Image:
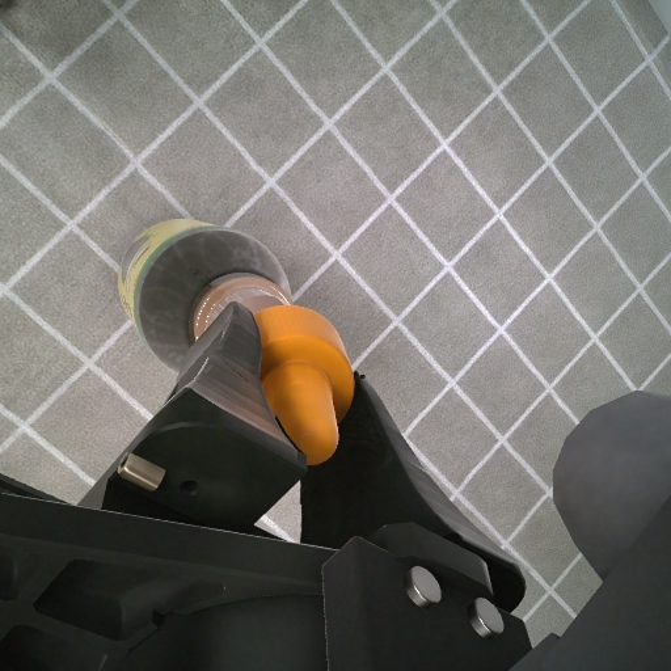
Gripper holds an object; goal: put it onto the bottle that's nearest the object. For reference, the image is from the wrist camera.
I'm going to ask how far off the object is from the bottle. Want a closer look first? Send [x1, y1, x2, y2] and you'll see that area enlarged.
[150, 240, 380, 470]
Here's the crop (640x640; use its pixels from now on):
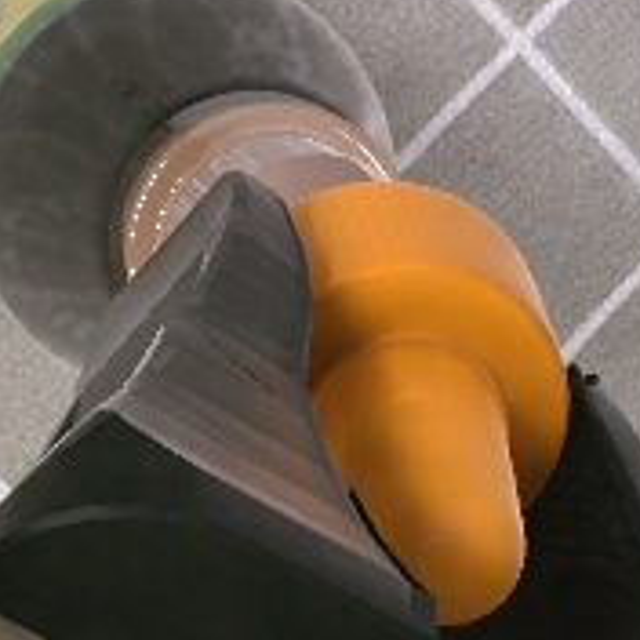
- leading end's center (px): (372, 337)
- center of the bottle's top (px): (281, 254)
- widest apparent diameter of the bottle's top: 247 px
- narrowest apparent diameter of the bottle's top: 233 px
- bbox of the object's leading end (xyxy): [201, 178, 537, 486]
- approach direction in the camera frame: [-0.33, -0.18, 0.93]
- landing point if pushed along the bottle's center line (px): (291, 276)

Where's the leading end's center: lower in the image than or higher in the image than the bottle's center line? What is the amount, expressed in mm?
lower, 2.4 mm

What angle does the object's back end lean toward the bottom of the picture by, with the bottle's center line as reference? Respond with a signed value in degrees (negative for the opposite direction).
+12

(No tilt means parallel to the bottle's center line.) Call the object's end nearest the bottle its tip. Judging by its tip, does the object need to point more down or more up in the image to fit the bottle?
down

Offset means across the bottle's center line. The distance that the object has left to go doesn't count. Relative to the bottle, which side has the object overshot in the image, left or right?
Right
